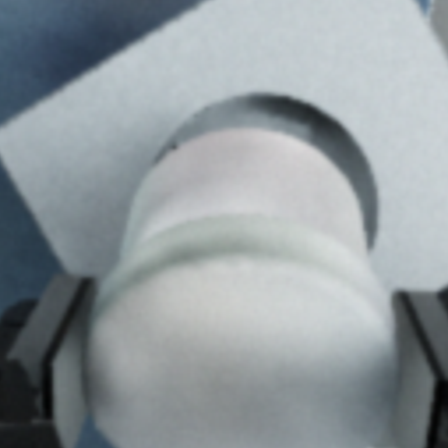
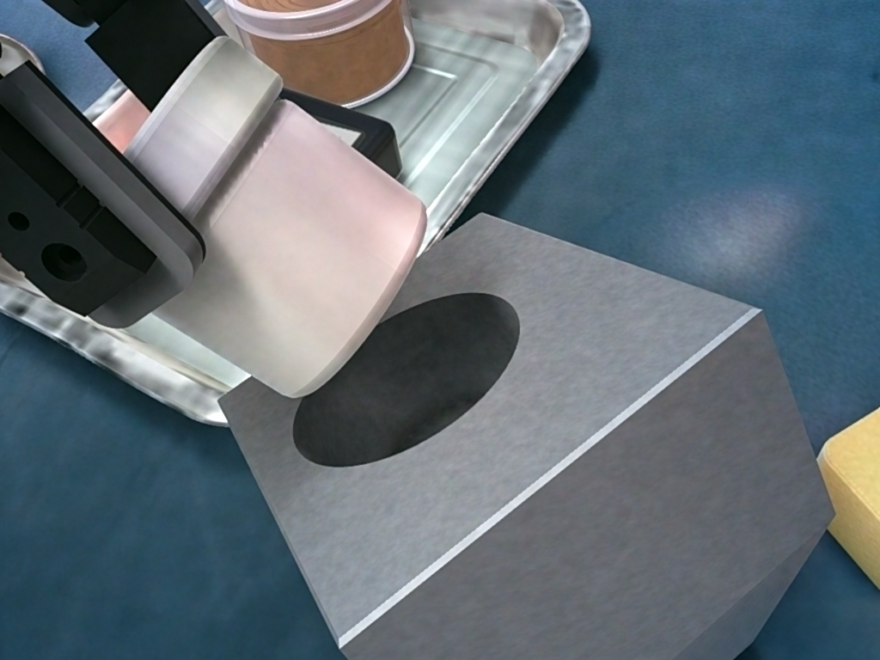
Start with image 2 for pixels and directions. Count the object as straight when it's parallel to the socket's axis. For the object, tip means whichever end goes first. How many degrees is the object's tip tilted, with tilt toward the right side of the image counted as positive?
22.3°

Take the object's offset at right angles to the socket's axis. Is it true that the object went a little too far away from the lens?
Yes

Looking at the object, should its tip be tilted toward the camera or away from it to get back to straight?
away
